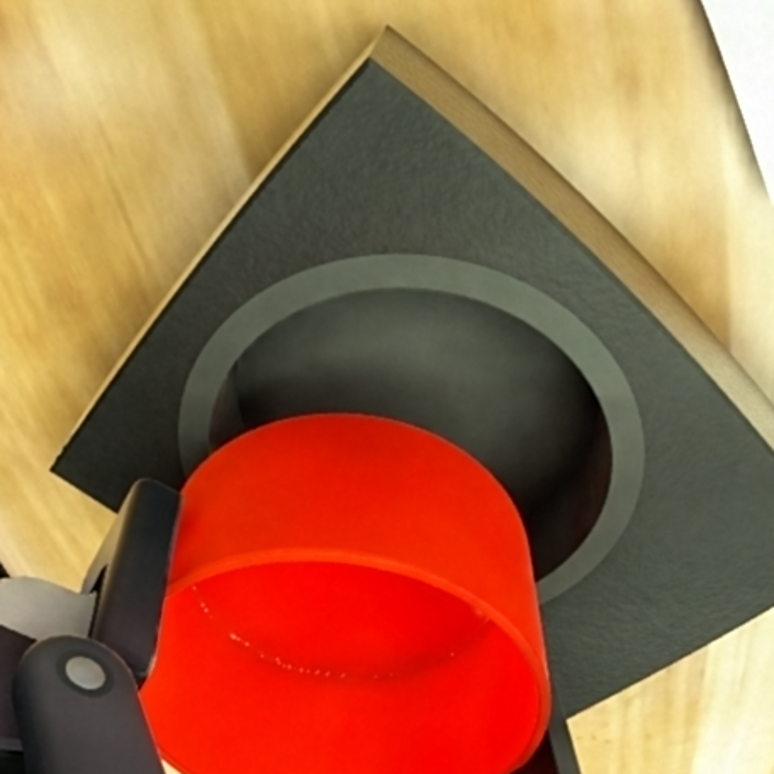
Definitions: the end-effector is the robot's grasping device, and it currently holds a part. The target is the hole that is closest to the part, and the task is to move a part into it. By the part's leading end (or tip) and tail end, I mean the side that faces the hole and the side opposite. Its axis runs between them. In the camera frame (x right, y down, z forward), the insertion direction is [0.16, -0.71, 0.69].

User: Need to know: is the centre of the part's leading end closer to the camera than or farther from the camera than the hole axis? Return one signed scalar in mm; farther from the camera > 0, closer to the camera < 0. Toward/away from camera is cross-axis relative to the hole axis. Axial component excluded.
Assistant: 16
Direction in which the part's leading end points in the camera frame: [0.12, -0.68, 0.72]

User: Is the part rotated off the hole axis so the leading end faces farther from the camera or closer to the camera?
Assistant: Farther

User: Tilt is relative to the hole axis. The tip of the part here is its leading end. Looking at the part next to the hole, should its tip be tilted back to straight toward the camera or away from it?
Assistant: Its tip should be tilted back toward the camera.
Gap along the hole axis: 6 mm
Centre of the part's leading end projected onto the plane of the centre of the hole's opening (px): [351, 536]
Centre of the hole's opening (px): [407, 473]
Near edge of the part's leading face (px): [366, 410]

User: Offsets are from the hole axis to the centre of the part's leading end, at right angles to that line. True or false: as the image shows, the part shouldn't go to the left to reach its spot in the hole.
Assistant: True

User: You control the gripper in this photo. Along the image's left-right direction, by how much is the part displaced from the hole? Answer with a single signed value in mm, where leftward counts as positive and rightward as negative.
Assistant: +8 mm
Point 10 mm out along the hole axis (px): [403, 513]

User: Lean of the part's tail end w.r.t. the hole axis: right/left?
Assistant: Right

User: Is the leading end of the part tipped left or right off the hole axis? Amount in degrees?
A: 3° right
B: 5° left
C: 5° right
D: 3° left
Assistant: D
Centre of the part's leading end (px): [347, 559]
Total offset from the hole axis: 17 mm
